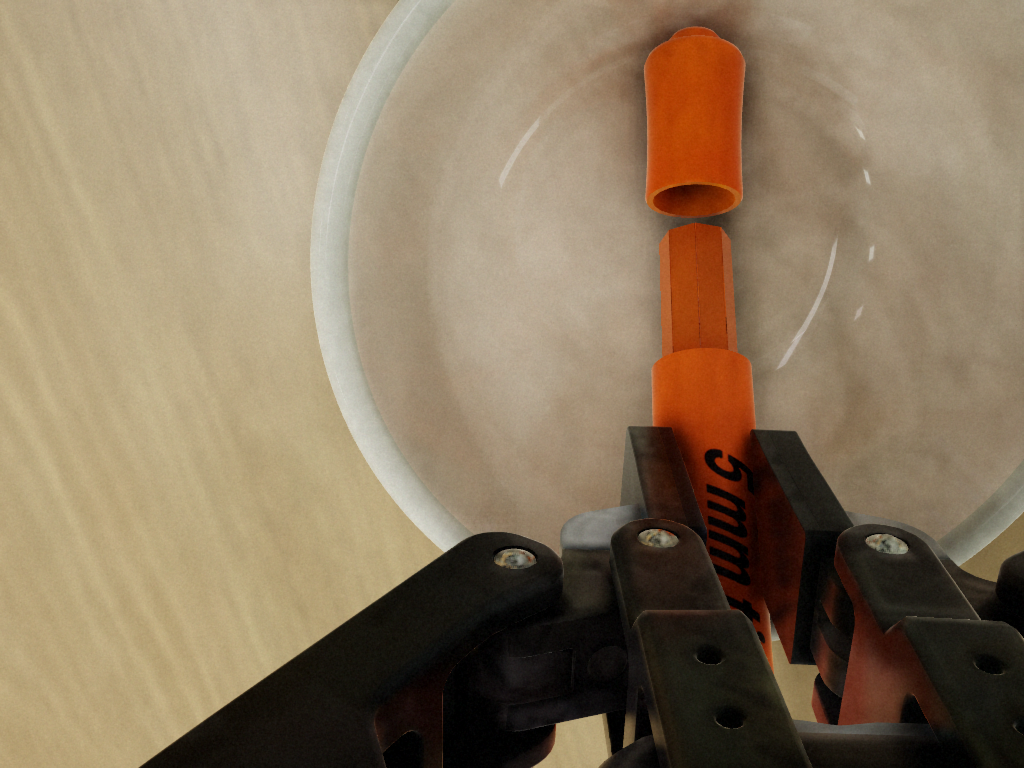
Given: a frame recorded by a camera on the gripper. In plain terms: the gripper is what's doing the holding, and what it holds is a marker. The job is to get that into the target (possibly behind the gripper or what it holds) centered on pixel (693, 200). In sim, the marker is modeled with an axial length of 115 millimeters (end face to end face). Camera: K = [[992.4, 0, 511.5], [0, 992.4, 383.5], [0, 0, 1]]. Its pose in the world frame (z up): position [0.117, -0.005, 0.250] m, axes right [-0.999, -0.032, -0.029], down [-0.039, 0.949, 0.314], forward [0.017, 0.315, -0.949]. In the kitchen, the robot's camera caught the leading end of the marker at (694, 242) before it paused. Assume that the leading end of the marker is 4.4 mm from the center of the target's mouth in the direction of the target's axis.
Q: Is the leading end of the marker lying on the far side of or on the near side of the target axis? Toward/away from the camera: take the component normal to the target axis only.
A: Far side

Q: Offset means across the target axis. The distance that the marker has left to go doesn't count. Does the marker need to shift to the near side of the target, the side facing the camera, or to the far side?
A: near

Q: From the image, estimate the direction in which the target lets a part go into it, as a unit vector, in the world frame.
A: [0.00, -0.86, -0.50]

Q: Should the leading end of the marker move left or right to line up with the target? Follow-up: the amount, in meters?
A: 0.0002 m left

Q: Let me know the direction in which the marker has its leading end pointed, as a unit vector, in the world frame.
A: [0.01, -0.74, -0.68]

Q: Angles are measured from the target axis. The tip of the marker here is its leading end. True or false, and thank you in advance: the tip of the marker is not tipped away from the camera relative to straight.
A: False

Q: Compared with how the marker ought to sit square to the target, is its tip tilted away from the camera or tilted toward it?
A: Away from the camera

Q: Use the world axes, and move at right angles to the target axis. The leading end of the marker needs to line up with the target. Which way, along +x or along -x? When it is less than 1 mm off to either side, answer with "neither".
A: +x

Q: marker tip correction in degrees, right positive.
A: 2

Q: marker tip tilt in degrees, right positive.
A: -2
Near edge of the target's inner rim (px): (693, 184)
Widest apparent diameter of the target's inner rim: 82 px
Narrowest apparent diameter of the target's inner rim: 31 px
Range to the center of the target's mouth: 18.8 cm
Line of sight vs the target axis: 68°
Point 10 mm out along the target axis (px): (693, 252)
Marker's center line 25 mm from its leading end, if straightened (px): (694, 368)
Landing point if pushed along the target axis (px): (694, 220)
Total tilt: 12°
